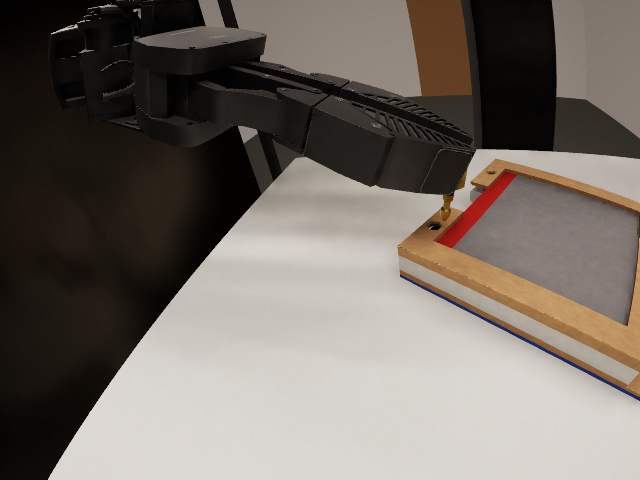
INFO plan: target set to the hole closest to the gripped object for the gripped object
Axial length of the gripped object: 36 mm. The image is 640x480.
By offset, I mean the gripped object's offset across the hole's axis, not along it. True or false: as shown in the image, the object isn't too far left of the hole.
True

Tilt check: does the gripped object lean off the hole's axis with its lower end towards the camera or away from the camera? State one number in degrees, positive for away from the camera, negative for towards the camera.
0

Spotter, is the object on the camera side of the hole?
Yes

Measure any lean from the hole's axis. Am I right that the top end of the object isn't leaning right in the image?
No

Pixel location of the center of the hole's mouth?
(434, 225)

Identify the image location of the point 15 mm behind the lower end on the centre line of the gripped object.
(448, 197)

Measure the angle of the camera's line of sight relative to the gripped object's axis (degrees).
56°

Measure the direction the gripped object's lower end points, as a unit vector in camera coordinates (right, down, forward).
[0.07, 0.78, 0.62]

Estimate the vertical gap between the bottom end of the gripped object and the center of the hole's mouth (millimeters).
8.2 mm

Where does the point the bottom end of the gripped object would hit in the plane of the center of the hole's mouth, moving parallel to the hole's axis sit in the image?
(444, 231)
